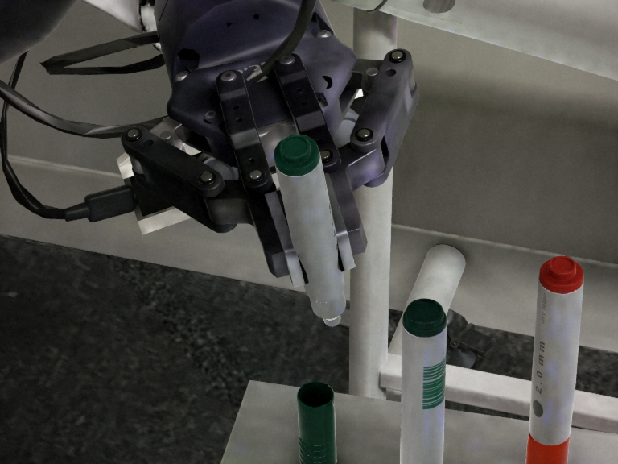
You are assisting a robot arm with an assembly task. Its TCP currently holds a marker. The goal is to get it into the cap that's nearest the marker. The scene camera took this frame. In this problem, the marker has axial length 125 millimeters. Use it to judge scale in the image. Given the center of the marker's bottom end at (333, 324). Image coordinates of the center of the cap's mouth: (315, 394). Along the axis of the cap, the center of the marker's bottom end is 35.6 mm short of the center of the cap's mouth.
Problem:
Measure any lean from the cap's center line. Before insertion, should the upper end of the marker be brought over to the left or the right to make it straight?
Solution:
right
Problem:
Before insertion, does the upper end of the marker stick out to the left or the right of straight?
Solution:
left
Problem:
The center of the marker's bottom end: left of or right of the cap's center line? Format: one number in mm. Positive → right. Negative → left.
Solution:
+8
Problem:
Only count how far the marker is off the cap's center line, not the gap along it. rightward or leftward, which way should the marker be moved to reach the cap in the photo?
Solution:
leftward
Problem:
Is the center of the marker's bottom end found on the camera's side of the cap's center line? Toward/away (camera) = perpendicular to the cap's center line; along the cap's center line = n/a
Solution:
no
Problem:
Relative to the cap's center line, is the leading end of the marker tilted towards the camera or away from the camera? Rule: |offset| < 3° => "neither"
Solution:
away
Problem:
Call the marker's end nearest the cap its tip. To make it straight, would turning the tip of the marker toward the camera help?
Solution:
Yes
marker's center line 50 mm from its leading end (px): (319, 258)
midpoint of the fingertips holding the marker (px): (320, 261)
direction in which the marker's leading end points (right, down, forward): [0.12, 0.56, 0.82]
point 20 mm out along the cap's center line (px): (315, 361)
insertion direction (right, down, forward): [0.01, 0.75, 0.66]
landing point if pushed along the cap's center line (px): (333, 384)
